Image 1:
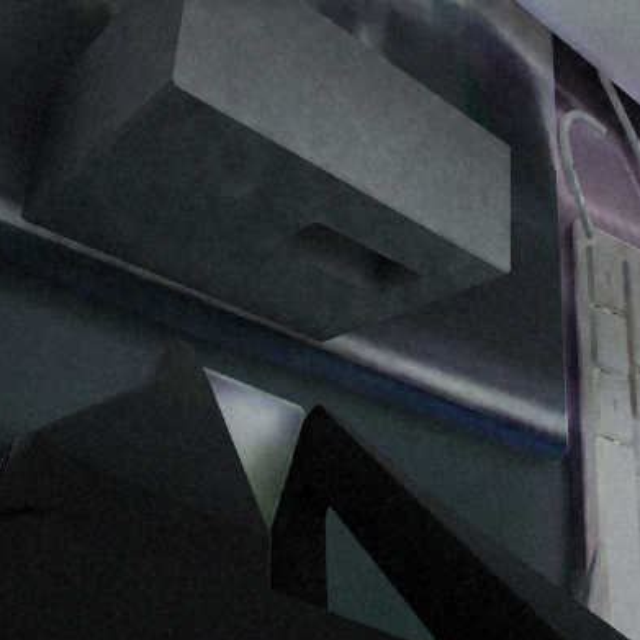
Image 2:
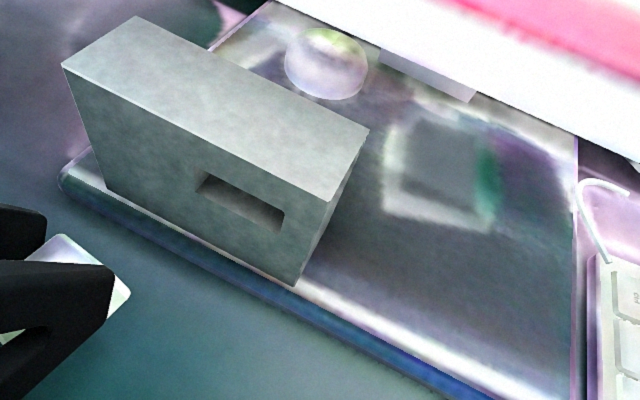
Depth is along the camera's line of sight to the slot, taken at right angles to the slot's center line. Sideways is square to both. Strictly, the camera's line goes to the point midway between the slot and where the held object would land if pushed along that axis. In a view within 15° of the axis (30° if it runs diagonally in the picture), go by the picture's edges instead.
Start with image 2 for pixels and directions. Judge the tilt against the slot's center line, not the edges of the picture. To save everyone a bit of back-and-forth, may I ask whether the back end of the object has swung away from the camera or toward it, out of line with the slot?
Away
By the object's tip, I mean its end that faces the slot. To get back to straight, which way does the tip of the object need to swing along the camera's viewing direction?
Away from the camera
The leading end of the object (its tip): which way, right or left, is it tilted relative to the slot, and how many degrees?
Right, 8°
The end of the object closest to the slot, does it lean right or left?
It leans right.
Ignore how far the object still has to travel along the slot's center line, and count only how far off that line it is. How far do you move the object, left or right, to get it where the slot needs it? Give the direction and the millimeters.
18.0 mm right
